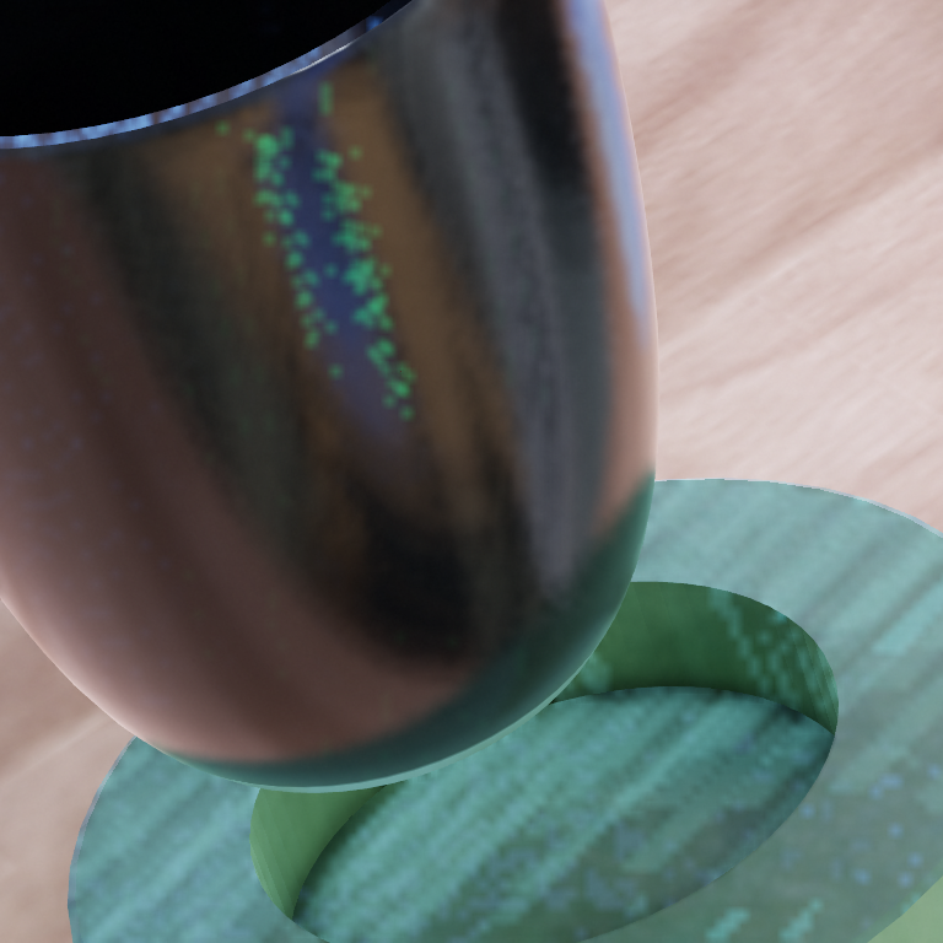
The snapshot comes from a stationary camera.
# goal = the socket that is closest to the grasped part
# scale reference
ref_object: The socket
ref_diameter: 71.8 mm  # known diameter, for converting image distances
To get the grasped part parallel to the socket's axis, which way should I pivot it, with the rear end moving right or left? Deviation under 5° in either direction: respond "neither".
neither
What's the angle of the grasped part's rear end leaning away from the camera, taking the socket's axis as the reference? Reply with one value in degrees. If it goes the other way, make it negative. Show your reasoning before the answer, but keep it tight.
If it were straight, the grasped part would be seen about 58° from end-on
It's seen about 48° from end-on
Its rear end leans 58 - 48 = 10° toward the camera, so its leading end points away from the camera
Answer: -10
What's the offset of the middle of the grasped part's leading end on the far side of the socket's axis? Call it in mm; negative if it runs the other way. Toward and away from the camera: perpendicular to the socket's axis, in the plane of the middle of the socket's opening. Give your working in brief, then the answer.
Leading end at [371, 607], socket at [541, 763]
Gap along the axis ≈ 38.7 mm
Pushed straight in, it lands at [467, 876]
Its miss has a component of 83.2 px toward the camera
Scale that way ≈ 4.91 px/mm
Offset = 83.2 / 4.91 = 16.9 mm
Answer: -16.9
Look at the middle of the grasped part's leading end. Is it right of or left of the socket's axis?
left
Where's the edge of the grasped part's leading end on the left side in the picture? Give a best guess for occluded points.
[122, 691]
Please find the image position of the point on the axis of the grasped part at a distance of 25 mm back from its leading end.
[315, 441]
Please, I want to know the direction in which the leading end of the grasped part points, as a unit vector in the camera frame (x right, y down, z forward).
[0.23, 0.73, 0.65]
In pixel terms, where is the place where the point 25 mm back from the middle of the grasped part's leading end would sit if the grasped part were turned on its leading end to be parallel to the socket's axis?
[306, 421]
